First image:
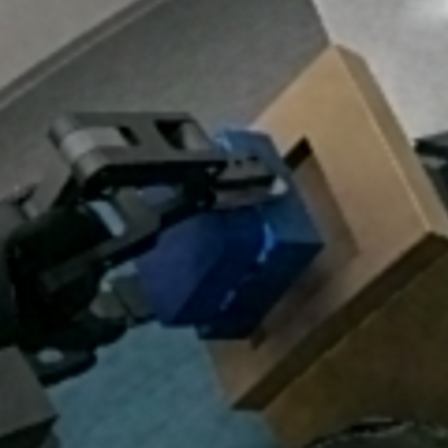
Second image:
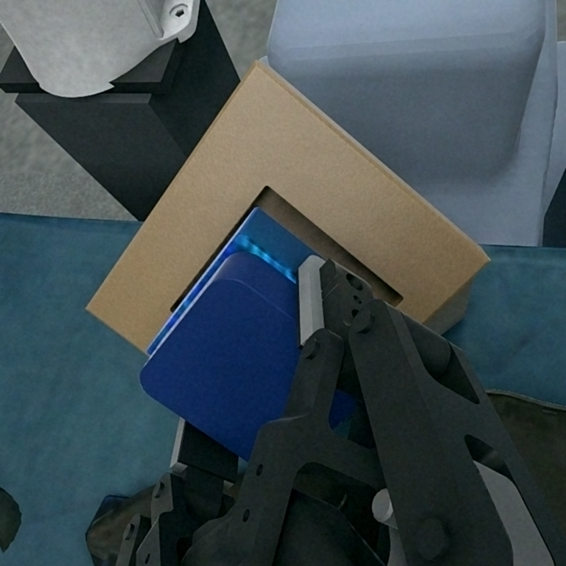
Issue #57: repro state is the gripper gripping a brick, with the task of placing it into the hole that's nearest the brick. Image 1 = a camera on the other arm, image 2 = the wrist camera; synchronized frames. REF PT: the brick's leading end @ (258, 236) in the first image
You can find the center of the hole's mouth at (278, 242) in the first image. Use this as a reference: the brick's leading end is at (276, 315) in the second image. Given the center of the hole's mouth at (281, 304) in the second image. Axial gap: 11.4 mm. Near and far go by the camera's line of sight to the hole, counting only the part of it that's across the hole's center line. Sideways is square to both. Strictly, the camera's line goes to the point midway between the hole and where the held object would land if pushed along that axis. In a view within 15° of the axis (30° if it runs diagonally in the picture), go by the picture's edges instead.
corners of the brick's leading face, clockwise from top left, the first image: (269, 132), (327, 245), (247, 341), (198, 231)
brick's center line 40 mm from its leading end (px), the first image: (173, 233)
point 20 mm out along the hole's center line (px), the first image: (241, 233)
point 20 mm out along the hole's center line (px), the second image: (273, 325)
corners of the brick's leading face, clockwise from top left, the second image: (257, 204), (396, 313), (292, 404), (169, 317)
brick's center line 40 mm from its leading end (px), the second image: (250, 384)
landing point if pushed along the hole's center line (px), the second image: (281, 304)
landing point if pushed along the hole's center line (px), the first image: (278, 241)

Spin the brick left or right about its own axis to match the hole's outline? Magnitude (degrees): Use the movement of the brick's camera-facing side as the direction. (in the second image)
0°

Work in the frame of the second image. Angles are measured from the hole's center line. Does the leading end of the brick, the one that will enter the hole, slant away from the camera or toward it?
toward

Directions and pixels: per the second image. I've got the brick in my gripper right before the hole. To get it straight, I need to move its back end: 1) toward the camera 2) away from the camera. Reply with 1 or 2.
1

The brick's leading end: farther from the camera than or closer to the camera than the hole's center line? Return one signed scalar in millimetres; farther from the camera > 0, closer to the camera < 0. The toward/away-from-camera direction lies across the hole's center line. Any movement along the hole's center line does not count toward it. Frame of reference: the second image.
-0.1

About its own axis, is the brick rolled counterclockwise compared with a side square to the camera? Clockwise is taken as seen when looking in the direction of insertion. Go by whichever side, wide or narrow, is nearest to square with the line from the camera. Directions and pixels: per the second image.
no
